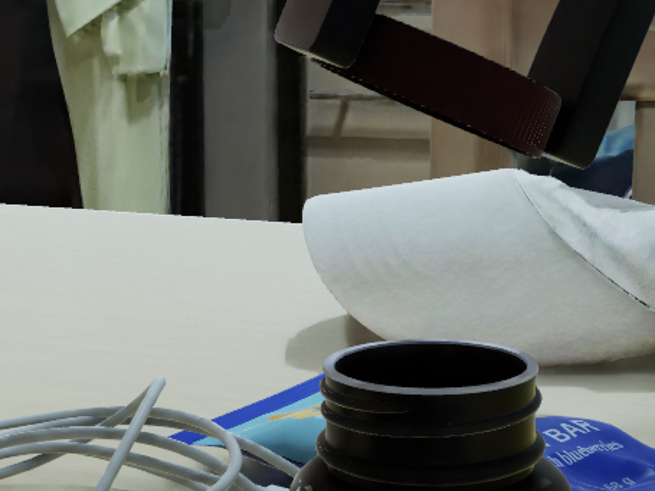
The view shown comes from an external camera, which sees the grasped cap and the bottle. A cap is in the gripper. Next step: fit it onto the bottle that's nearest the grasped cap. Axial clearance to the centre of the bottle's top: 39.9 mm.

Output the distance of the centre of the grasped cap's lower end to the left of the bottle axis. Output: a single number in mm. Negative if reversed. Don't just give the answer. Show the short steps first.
Leading end at (424, 110), bottle at (430, 363)
Gap along the axis ≈ 39.9 mm
Pushed straight on, it lands at (424, 345)
Its miss has a component of 5.8 px to the left
Scale that way ≈ 6.04 px/mm
Offset = 5.8 / 6.04 = 1.0 mm
Answer: 1.0

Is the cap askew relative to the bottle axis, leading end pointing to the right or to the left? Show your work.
Leading end at (424, 110)
10 mm back along its center line: (448, 54)
If it were straight, that would be at (424, 49)
The difference has a component of 24.3 px to the right
At about 6.09 px/mm, that's 24.3 / 6.09 = 4.0 mm
Its tail end leans asin(4.0 / 10) = 24° that way, so its leading end points to the left
Answer: Left

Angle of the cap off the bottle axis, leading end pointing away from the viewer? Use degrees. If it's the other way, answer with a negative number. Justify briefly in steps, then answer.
If it were straight, the cap would be seen about 83° from end-on
It's seen about 91° from end-on
Its tail end leans 91 - 83 = 8° away from the viewer, so its leading end points toward the viewer
Answer: -8

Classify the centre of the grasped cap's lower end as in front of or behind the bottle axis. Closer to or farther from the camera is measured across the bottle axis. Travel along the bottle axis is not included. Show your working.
Leading end at (424, 110), bottle at (430, 363)
Gap along the axis ≈ 39.9 mm
Pushed straight on, it lands at (424, 345)
Its miss has a component of 17.6 px away from the viewer
Scale that way ≈ 1.44 px/mm
Offset = 17.6 / 1.44 = 12.2 mm
Answer: Behind
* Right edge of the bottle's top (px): (540, 363)
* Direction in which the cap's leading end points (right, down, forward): [-0.40, 0.92, 0.06]
